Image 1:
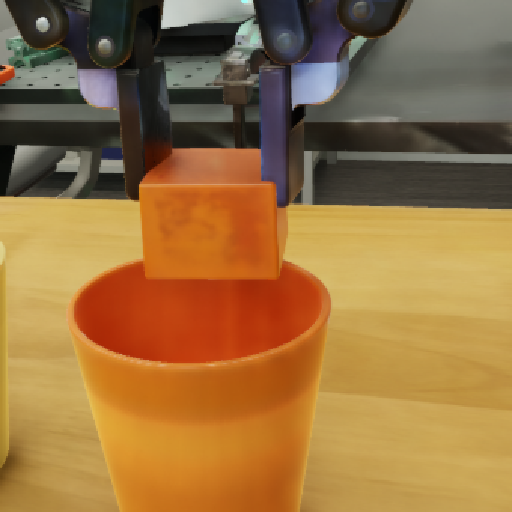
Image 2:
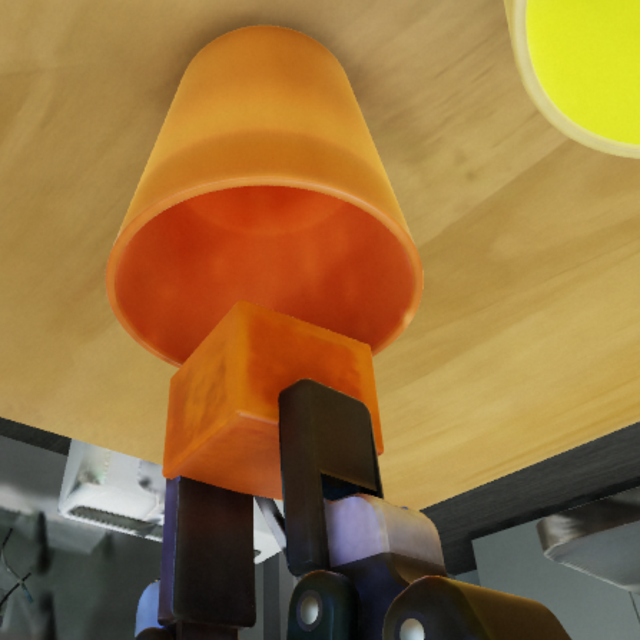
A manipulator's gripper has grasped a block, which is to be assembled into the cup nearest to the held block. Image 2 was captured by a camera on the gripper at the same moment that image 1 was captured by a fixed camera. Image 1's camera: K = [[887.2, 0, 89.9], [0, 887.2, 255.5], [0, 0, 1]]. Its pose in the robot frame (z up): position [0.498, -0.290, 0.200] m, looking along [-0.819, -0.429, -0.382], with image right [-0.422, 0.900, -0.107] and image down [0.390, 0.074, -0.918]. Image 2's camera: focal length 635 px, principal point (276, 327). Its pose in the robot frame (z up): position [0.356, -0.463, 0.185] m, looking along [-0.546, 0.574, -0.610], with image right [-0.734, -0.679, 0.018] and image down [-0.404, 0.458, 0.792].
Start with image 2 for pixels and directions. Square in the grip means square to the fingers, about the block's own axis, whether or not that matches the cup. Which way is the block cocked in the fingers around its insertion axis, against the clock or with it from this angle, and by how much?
Against the clock, 10°

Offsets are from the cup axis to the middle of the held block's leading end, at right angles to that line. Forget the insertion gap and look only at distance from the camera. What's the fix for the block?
Move it toward the camera.

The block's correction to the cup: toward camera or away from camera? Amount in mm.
Toward camera, 8 mm.
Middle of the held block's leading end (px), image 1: (219, 256)
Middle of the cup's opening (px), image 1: (196, 301)
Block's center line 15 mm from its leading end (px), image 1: (216, 207)
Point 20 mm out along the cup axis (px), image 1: (191, 238)
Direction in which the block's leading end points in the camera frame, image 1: [0.10, 0.93, 0.36]
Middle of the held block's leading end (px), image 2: (267, 361)
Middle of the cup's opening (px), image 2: (264, 300)
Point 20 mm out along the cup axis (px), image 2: (265, 368)
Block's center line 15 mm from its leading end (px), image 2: (269, 415)
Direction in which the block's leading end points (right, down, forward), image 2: [-0.04, -0.80, 0.60]
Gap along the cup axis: 12 mm
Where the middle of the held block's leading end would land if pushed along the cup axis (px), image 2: (266, 321)
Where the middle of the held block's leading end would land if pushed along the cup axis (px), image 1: (221, 294)
